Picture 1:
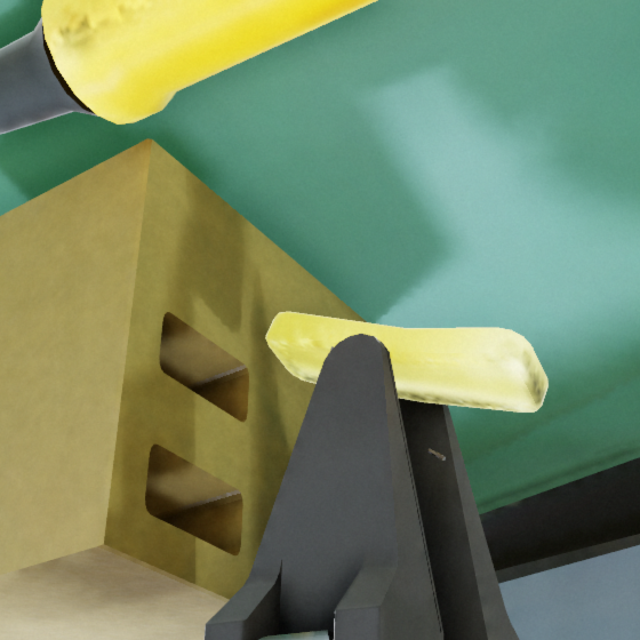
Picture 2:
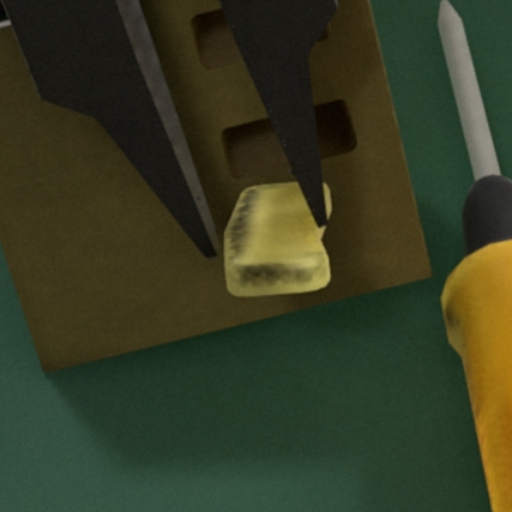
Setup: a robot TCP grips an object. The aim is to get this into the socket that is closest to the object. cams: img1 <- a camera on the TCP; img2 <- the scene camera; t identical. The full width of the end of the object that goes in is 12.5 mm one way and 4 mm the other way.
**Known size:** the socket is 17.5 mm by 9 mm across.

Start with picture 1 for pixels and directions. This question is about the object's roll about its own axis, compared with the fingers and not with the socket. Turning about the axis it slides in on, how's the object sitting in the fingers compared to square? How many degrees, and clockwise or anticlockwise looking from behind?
10.8 degrees clockwise
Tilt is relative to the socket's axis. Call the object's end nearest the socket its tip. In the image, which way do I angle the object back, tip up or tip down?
Tip down
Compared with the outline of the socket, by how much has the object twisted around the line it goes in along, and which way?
Clockwise, 5.6°.
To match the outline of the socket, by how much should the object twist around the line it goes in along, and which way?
Anticlockwise, 5.6°.
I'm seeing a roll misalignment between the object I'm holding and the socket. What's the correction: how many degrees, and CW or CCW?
5.6° CCW
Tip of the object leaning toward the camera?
No
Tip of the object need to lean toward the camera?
Yes
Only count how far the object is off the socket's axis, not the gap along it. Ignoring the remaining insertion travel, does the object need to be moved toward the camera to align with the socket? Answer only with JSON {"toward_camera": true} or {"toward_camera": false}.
{"toward_camera": true}
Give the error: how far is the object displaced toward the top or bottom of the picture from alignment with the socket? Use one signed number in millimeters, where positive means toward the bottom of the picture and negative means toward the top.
+0.7 mm
